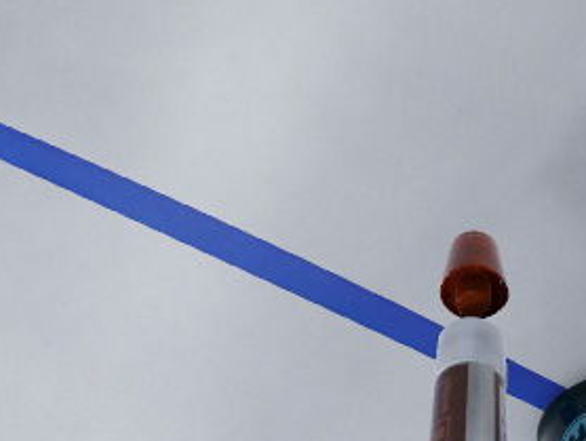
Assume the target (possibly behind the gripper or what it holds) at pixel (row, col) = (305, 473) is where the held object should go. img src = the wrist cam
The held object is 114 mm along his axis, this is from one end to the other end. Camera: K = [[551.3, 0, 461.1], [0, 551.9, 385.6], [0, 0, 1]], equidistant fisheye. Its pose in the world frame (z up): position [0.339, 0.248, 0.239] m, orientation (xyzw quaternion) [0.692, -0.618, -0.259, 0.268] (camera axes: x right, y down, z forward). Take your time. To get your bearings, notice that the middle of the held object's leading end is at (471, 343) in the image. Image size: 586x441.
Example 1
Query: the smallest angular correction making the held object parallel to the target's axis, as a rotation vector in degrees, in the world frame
[1, 1, 0]
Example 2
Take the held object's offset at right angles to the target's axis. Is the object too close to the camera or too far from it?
Too far
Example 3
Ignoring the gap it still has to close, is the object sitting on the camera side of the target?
No
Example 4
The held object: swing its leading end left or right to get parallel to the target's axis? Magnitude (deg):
left, 1°
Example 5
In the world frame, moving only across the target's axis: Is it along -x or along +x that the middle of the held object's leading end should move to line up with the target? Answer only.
+x
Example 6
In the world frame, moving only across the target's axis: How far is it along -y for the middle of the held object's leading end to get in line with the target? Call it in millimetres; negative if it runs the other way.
-0.6
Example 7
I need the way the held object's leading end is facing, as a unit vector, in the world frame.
[0.01, -0.01, -1.00]
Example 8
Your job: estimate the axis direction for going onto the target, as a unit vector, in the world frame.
[0.00, 0.00, -1.00]
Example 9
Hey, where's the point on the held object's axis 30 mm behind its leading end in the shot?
(468, 429)
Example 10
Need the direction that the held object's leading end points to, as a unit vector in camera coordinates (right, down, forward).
[0.04, -0.70, 0.71]
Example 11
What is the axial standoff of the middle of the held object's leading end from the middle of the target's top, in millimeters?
5.9 mm
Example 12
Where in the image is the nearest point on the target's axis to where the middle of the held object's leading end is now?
(472, 318)
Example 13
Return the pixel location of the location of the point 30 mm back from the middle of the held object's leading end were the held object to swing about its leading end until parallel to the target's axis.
(470, 428)
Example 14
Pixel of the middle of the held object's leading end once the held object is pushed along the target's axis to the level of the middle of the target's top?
(472, 329)
